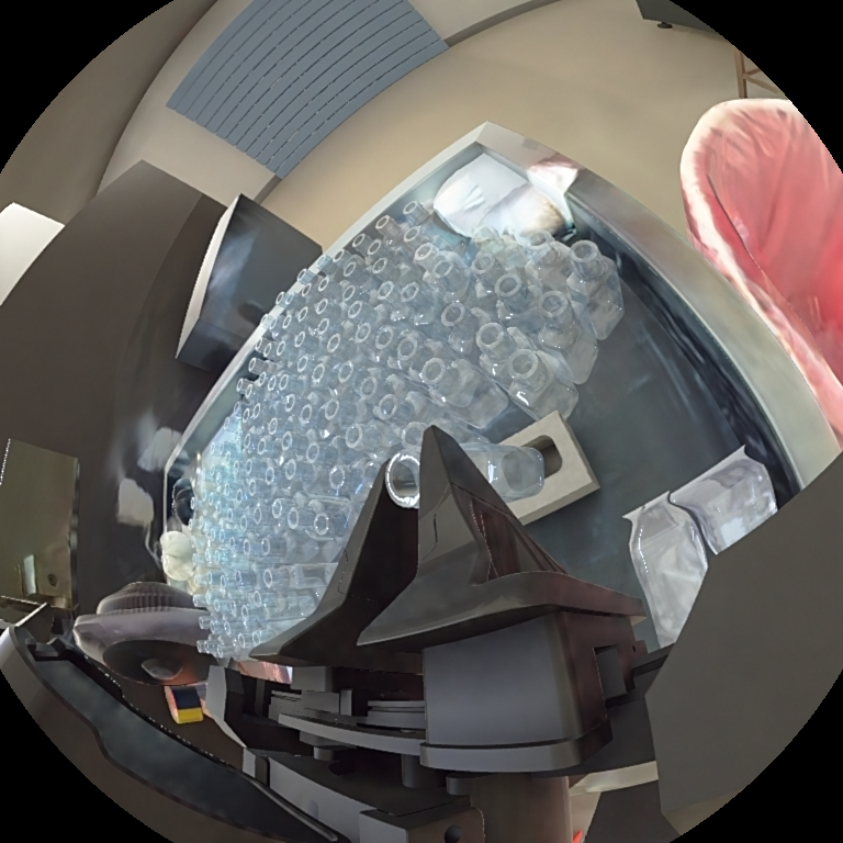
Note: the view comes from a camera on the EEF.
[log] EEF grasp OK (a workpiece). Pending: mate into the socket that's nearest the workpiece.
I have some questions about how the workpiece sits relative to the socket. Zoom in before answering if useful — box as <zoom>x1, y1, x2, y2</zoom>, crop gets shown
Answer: <zoom>380, 350, 650, 620</zoom>
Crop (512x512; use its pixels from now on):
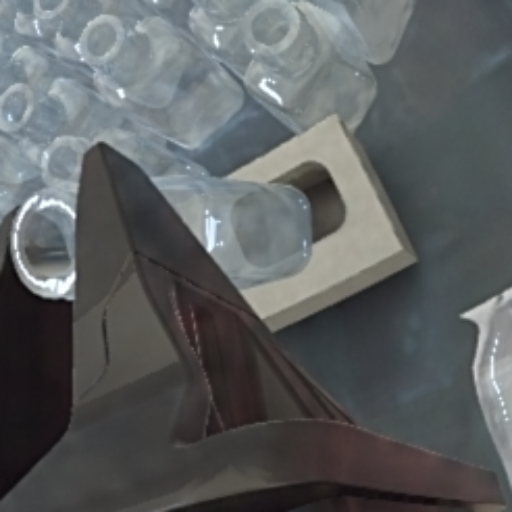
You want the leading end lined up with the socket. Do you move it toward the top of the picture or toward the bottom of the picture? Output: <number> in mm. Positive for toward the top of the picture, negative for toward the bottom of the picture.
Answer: 8.3
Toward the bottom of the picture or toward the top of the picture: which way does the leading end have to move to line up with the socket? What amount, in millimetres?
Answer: up, 8.3 mm
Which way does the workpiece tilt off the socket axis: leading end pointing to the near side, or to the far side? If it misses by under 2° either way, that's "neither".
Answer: neither
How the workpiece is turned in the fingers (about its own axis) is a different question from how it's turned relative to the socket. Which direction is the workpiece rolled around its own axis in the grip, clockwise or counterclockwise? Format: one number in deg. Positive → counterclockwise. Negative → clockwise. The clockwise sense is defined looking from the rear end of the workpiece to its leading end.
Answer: -29
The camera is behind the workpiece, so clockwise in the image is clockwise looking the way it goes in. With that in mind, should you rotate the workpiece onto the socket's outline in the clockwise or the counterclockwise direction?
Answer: Rotate it in the counterclockwise direction.
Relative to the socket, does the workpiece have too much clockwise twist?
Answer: Yes.
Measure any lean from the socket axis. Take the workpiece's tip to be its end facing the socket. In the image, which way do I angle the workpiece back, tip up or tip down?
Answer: Tip down
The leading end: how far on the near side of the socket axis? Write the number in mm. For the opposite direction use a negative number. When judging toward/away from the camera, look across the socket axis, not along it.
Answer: 3.2
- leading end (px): [252, 232]
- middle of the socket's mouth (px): [286, 214]
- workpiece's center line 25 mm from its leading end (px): [210, 235]
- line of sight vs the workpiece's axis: 23°
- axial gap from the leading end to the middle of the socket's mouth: 30.3 mm
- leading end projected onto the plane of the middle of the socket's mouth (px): [285, 243]
